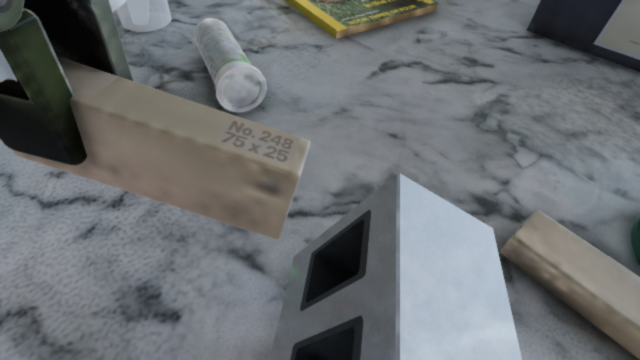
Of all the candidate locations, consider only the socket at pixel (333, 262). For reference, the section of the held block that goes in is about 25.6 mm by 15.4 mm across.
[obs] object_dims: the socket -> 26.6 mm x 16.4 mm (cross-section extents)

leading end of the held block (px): [294, 191]
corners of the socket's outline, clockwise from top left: [314, 254], [364, 217], [359, 272], [305, 303]
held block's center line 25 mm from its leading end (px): [204, 162]
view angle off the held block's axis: 89°
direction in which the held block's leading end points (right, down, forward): [0.95, 0.31, 0.07]
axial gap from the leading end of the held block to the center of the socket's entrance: 19.0 mm
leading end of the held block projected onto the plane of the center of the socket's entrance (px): [352, 221]
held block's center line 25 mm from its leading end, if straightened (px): [207, 147]
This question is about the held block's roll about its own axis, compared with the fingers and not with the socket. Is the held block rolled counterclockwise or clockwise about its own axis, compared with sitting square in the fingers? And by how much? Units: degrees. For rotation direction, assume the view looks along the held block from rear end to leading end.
8° counterclockwise
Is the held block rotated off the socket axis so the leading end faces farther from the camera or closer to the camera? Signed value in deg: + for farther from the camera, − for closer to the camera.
-14
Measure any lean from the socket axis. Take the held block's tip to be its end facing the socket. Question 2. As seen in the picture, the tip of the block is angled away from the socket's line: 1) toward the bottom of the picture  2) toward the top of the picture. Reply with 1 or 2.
2
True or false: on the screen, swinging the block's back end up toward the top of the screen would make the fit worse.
False
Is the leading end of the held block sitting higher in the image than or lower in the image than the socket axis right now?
higher
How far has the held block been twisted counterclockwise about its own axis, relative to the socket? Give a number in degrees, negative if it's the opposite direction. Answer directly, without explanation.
7
